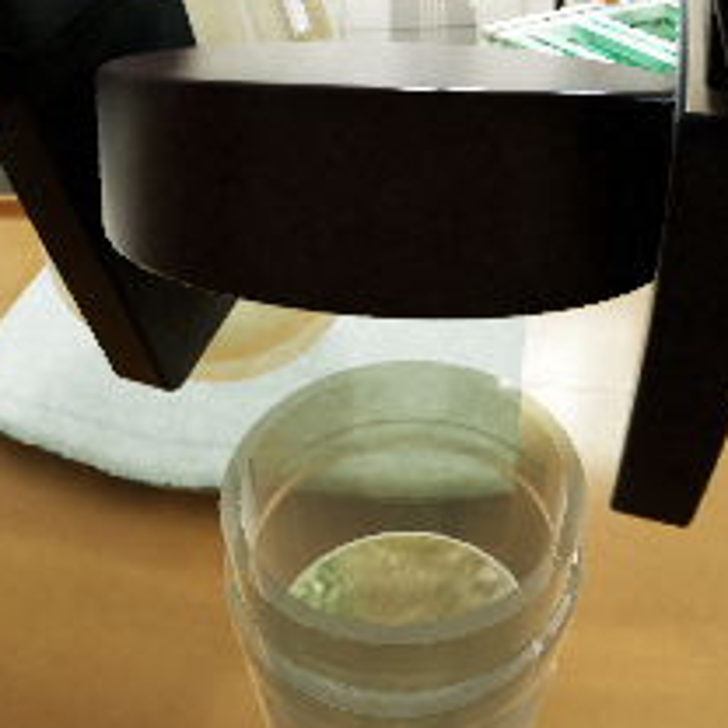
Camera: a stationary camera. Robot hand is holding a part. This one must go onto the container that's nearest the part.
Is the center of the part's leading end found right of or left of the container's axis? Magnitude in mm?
0 mm
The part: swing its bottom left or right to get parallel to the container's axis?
right
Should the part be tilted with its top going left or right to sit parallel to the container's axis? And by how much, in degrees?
6° left
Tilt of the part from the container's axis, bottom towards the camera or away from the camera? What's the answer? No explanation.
towards
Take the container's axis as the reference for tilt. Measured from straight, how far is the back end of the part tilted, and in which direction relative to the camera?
15°, away from the camera
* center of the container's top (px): (402, 481)
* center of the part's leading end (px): (389, 211)
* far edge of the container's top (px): (399, 359)
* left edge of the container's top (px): (220, 485)
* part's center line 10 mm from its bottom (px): (392, 83)
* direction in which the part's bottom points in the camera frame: [0.04, 0.93, 0.35]
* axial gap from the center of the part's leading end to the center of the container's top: 32 mm
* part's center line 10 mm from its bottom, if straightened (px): (379, 92)
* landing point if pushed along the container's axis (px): (402, 482)
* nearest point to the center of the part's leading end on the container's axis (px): (390, 211)
